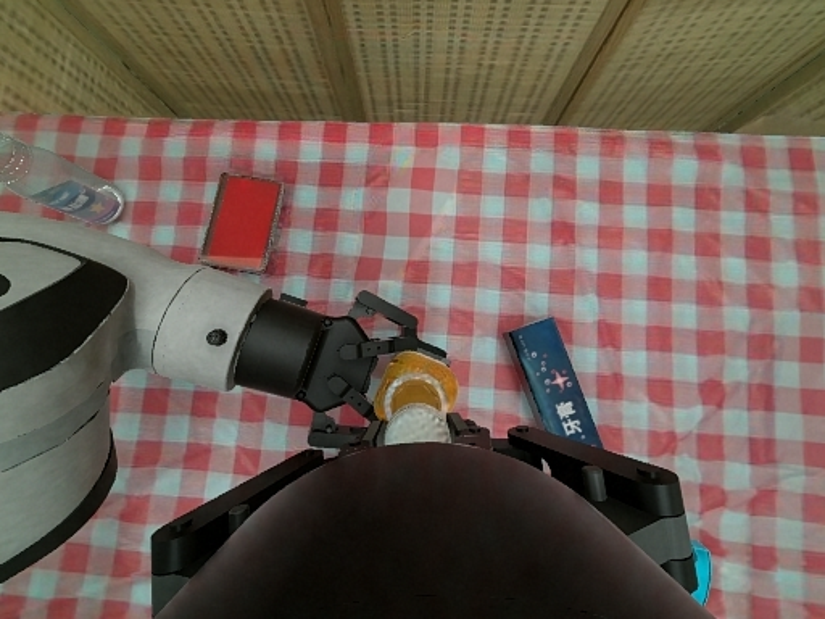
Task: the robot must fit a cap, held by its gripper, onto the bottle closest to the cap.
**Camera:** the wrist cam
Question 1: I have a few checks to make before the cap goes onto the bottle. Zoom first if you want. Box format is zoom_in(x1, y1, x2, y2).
zoom_in(340, 360, 510, 530)
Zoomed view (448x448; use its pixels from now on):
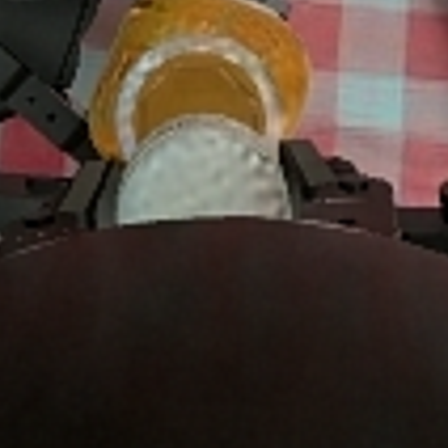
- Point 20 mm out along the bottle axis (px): (198, 146)
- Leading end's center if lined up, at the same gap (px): (198, 143)

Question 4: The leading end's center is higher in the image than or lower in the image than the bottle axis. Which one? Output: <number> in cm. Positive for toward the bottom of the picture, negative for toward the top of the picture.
1.1

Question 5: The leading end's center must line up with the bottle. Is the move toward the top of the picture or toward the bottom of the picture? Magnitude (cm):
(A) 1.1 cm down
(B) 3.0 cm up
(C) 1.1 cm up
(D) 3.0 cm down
C
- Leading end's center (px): (202, 196)
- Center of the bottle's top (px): (198, 127)
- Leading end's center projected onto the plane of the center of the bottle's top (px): (202, 176)

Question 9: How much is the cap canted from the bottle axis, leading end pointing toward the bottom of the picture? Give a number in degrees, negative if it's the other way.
-5

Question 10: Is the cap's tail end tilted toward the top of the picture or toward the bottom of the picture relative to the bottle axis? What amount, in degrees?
Down, 5 degrees
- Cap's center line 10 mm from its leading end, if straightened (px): (202, 210)
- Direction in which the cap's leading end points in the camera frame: [0.00, 0.04, 1.00]
